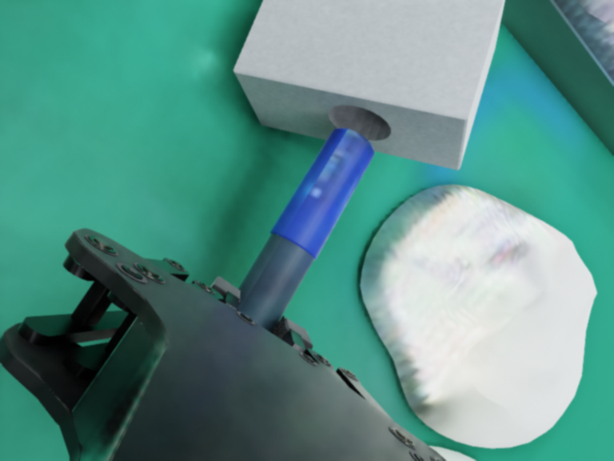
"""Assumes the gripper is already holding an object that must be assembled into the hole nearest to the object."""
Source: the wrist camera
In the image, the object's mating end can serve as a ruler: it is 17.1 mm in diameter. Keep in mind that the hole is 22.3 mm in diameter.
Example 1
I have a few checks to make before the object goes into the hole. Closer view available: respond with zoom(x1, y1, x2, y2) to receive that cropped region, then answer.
zoom(180, 50, 460, 330)
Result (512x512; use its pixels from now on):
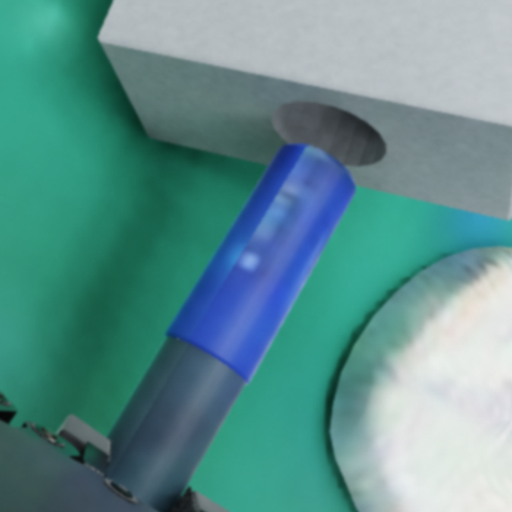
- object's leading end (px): (319, 166)
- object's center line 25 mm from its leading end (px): (253, 278)
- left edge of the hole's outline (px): (271, 115)

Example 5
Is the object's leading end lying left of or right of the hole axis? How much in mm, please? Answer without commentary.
0.4 mm right
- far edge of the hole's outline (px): (319, 159)
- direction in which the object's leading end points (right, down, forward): [0.50, -0.84, 0.21]
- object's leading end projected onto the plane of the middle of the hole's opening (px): (330, 136)
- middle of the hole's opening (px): (328, 135)
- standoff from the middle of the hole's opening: 6.6 mm

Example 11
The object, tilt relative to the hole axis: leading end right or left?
right

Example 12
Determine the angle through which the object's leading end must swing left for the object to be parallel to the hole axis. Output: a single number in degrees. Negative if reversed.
10

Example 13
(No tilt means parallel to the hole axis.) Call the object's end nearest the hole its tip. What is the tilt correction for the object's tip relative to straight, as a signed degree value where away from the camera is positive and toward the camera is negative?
+2°

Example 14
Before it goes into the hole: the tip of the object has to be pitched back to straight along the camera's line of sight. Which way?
Away from the lens
